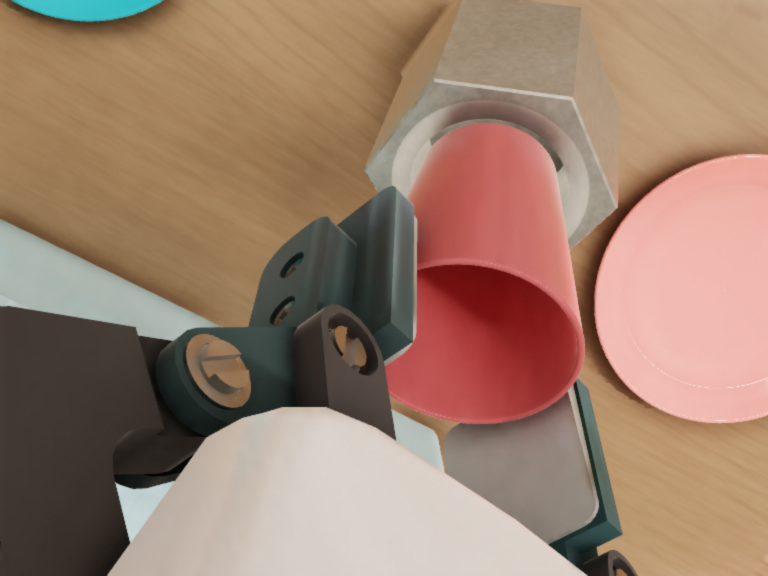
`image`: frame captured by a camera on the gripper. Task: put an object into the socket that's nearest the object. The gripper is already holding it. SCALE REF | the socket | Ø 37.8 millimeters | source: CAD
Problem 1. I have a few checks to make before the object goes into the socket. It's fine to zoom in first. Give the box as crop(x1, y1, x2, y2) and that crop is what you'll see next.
crop(280, 0, 720, 440)
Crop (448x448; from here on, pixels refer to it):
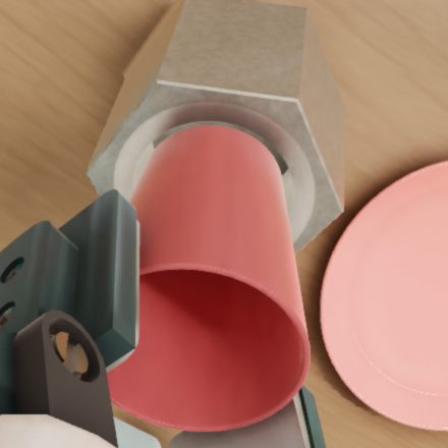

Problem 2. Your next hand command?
Swing the object's back end 2.8° left, pivoting on its leading end. Move the object 7.0 mm to the far side. Then guide it straight in.

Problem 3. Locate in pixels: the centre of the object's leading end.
(211, 185)

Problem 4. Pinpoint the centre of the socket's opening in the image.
(211, 192)

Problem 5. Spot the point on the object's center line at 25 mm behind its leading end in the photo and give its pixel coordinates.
(202, 255)

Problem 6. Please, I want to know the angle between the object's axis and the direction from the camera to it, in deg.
34.2

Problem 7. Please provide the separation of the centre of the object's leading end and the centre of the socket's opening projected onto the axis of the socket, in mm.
7.6

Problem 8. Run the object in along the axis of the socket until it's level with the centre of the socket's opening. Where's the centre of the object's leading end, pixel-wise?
(215, 167)

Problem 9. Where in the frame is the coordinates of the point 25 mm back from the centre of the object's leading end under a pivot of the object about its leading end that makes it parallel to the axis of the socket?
(196, 254)

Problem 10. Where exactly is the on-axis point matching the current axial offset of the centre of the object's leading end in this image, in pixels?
(207, 211)

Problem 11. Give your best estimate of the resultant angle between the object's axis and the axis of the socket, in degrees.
2.8
